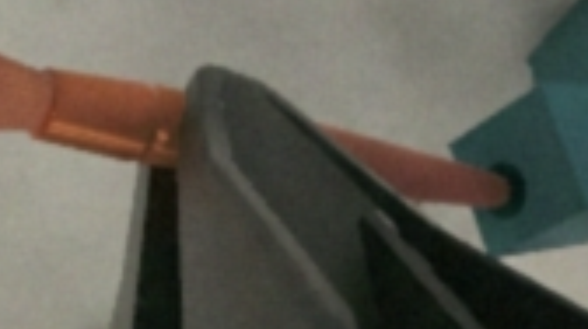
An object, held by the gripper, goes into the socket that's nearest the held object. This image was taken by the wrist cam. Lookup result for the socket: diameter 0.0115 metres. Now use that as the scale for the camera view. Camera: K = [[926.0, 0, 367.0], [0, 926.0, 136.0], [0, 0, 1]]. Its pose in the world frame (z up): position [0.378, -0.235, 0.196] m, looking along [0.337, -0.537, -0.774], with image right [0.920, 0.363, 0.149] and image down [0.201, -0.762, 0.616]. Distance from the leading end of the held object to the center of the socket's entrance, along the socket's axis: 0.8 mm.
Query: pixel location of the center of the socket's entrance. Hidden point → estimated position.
[503, 190]

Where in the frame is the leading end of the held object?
[500, 192]

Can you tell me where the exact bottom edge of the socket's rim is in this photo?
[506, 220]

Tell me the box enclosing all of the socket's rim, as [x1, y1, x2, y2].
[482, 161, 526, 220]

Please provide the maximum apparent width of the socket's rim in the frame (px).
59 px

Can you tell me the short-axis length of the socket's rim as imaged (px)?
44 px

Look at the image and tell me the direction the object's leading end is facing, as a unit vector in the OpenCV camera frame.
[0.74, 0.17, 0.65]

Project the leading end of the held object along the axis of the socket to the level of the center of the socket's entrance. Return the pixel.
[503, 192]

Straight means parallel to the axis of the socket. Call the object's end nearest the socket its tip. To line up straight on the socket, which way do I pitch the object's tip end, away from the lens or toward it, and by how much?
Toward the lens, 2°

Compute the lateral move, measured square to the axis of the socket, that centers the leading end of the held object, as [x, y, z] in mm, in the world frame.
[0.0, 0.3, 0.0]

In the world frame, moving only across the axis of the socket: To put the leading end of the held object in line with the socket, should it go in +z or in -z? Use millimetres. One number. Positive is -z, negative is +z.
0.0

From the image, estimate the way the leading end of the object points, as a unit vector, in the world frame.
[0.93, -0.21, -0.29]

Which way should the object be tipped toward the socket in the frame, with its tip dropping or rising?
rising

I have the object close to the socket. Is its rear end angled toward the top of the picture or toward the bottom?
Top
